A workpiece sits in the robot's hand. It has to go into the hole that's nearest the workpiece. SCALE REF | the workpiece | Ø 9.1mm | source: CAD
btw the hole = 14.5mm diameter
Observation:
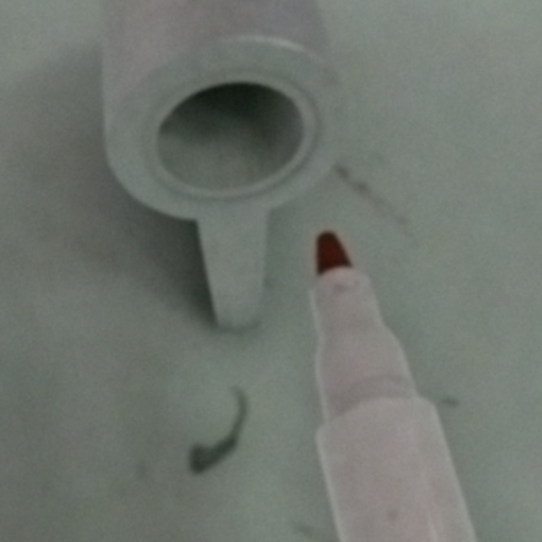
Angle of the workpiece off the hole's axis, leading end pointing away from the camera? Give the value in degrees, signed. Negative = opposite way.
0

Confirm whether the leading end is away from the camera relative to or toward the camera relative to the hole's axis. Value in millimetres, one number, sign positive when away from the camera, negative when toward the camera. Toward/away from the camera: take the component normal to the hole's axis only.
-1.0

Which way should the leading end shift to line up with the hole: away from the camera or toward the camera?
Away

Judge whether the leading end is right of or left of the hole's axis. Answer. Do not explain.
Right

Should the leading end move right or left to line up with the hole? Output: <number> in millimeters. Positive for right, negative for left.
-6.4
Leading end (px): (325, 235)
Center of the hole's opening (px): (230, 139)
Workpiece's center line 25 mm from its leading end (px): (399, 508)
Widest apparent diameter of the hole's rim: 150 px
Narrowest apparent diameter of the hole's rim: 106 px
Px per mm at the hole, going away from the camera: 7.3

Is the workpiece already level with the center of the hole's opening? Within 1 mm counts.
No
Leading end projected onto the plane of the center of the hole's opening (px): (293, 116)
